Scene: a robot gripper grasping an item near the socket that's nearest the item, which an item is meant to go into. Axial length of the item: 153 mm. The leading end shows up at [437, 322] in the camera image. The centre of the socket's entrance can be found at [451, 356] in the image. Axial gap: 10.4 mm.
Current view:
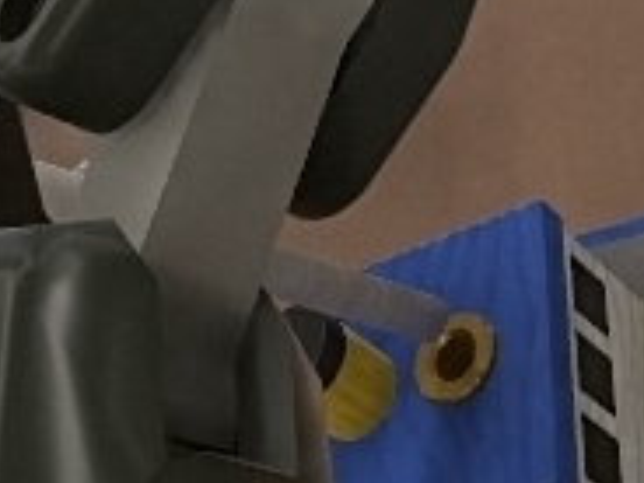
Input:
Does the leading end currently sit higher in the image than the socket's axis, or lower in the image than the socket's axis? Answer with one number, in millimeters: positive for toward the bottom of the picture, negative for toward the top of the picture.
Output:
-3.1
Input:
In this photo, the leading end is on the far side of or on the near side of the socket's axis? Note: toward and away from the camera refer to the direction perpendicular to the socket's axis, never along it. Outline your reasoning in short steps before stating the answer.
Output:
Leading end at [437, 322], socket at [451, 356]
Gap along the axis ≈ 10.4 mm
Pushed straight in, it lands at [471, 348]
Its miss has a component of 11.5 px to the near side
Scale that way ≈ 4.14 px/mm
Offset = 11.5 / 4.14 = 2.8 mm
Final answer: near side
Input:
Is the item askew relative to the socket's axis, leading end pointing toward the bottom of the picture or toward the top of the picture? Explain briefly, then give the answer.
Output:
Leading end at [437, 322]
30 mm back along its center line: [313, 283]
If it were straight, that would be at [330, 239]
The difference has a component of 45.1 px toward the bottom of the picture
At about 6.39 px/mm, that's 45.1 / 6.39 = 7.1 mm
Its back end leans asin(7.1 / 30) = 14° that way, so its leading end points toward the top of the picture
Final answer: up
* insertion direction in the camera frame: [0.58, 0.59, 0.56]
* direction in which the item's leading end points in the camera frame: [0.67, 0.38, 0.64]
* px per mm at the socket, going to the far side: 4.1
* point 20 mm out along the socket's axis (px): [384, 305]
